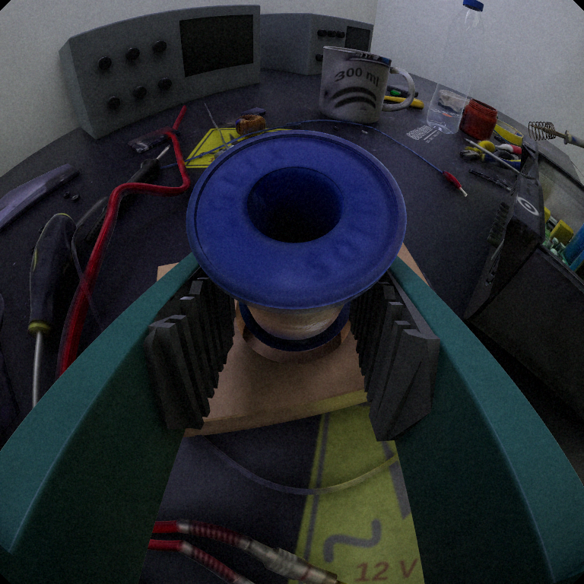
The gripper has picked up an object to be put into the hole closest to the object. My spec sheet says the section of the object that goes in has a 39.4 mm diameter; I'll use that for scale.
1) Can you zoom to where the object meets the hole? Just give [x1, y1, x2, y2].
[80, 110, 430, 460]
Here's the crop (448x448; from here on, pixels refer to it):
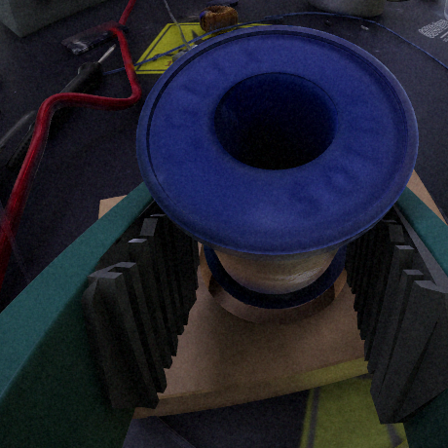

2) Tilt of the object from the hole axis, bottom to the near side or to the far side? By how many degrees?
far side, 15°

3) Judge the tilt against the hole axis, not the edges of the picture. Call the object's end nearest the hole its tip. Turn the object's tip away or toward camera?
toward

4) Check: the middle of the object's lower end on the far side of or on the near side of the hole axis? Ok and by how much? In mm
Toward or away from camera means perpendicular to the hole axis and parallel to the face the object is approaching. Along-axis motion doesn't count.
far side, 0.1 mm

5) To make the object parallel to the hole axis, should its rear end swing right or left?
right

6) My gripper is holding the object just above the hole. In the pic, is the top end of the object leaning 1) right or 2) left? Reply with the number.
2

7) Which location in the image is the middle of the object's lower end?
(276, 238)

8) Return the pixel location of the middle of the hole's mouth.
(274, 254)

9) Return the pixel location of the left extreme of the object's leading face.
(205, 232)

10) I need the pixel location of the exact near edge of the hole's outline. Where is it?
(268, 325)

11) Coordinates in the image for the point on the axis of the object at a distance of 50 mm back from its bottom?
(275, 122)

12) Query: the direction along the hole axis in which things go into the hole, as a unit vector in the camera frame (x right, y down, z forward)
[-0.04, 0.58, 0.81]

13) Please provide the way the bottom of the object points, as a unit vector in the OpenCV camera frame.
[0.02, 0.34, 0.94]

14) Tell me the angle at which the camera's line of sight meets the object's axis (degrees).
19°

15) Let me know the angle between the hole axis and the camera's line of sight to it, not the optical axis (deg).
32°

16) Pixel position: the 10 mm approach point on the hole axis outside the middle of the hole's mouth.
(276, 234)

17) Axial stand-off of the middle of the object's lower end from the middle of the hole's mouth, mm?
8.1 mm

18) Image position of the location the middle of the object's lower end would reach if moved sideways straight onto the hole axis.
(276, 238)

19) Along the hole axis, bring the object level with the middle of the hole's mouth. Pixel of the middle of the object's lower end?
(275, 253)
